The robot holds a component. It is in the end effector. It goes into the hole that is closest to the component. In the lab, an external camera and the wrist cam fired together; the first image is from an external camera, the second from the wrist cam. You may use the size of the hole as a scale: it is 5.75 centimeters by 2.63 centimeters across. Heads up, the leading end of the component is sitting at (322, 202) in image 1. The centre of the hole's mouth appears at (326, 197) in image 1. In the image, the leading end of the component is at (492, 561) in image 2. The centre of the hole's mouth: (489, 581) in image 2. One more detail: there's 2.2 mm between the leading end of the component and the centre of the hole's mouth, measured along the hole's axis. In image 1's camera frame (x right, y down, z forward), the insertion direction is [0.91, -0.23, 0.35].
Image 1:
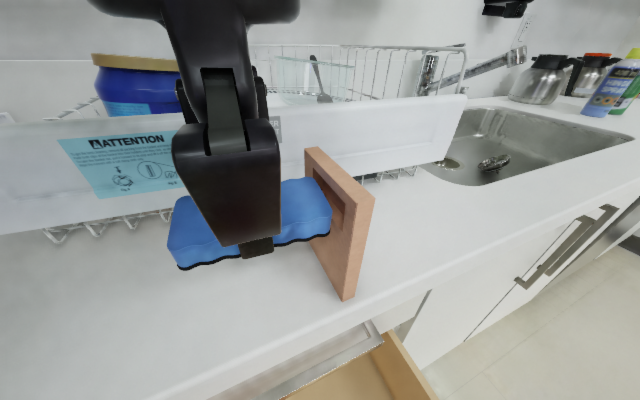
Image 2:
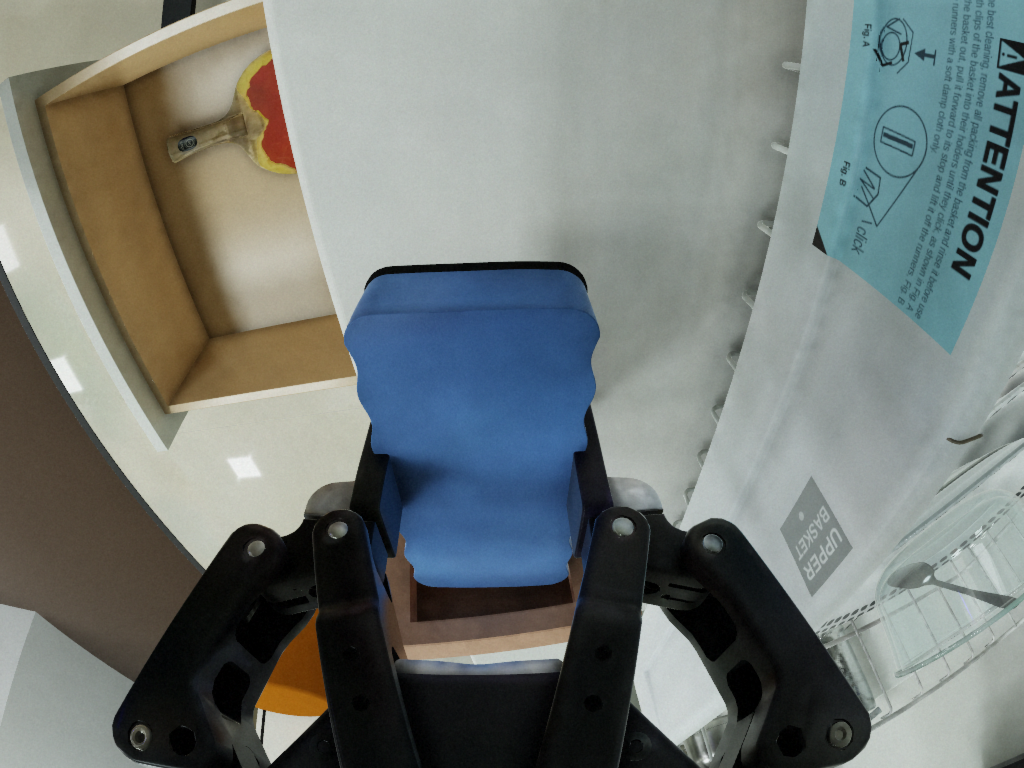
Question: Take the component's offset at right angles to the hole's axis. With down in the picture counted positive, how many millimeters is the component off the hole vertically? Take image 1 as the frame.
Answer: 3.9 mm
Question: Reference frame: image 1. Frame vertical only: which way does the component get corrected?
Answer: Toward the top
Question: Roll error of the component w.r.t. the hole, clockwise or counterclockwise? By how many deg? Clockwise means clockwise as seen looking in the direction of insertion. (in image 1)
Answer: 4.7 deg clockwise
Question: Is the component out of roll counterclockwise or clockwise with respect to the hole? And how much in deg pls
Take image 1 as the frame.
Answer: 4.7 deg clockwise
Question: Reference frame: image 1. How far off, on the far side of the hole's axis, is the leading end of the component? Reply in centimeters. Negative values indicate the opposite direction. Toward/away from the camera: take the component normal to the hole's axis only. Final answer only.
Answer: 0.59
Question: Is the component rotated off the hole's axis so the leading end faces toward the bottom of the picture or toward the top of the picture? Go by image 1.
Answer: Down
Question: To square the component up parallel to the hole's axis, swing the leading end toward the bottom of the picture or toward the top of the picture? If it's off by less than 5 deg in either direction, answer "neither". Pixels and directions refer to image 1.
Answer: neither
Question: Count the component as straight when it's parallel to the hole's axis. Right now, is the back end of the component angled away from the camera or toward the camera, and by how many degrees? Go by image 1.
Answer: Away from the camera, 3.5 degrees
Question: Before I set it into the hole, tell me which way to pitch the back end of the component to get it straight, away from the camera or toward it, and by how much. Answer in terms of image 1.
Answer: Toward the camera by 3.5°
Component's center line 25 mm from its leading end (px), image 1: (292, 208)
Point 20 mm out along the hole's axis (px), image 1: (303, 202)
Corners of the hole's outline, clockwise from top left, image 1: (312, 166), (345, 203), (342, 232), (312, 192)
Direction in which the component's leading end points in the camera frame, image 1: [0.94, -0.18, 0.29]
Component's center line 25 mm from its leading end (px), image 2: (489, 521)
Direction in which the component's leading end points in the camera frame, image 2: [0.01, 0.79, 0.61]
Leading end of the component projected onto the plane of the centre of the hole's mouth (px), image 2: (493, 565)
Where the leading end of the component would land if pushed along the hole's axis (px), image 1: (324, 202)
